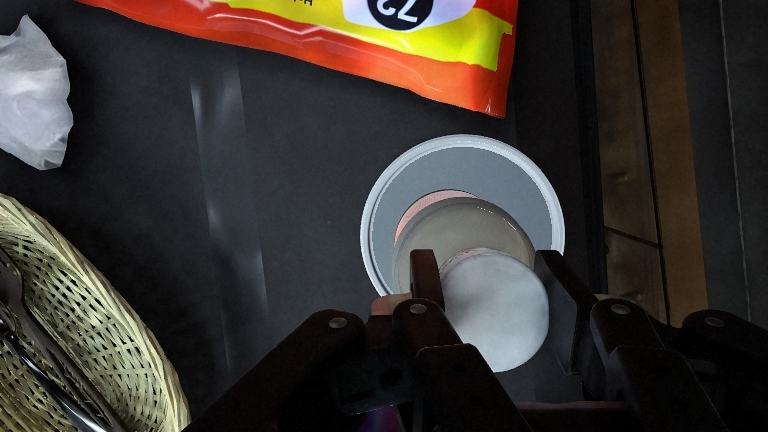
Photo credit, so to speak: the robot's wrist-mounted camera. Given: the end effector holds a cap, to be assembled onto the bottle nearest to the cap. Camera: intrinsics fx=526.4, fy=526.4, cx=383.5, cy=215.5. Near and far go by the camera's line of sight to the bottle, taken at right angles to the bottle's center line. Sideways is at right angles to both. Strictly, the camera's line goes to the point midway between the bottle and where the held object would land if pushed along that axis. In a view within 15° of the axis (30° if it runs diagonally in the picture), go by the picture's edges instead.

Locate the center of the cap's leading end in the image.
[486, 307]
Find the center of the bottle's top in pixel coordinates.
[483, 301]
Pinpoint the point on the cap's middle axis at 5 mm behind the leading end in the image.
[488, 310]
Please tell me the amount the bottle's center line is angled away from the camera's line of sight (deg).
17
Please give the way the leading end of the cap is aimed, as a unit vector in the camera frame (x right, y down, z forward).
[0.05, -0.03, 1.00]
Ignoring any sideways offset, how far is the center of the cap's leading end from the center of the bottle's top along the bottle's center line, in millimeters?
15.1 mm
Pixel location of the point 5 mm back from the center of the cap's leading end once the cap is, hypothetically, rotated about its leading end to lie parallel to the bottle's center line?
[489, 311]
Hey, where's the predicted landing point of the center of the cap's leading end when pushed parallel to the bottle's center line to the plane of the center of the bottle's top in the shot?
[479, 294]
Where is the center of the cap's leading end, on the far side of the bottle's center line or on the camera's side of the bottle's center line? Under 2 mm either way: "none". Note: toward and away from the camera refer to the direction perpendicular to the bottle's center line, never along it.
camera's side
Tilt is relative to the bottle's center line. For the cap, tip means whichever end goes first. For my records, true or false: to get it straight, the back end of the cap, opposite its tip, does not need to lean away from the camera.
False
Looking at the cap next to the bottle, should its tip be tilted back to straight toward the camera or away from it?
Its tip should be tilted back toward the camera.
